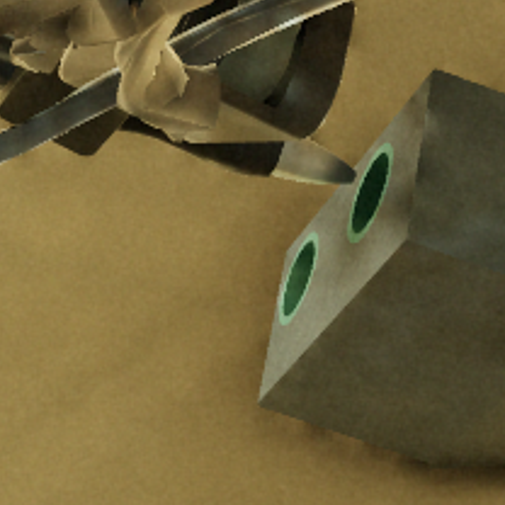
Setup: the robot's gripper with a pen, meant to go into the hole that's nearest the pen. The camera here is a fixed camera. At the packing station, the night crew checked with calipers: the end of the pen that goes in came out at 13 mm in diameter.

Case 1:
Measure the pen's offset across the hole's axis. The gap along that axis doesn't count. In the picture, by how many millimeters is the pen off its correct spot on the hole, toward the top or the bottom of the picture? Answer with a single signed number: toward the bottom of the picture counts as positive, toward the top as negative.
-1.9 mm
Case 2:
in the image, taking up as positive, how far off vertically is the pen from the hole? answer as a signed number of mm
+1.9 mm
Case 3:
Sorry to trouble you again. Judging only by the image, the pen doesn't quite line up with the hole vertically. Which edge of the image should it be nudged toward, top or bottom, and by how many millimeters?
Bottom, 1.9 mm
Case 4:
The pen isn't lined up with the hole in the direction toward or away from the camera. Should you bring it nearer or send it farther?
Farther
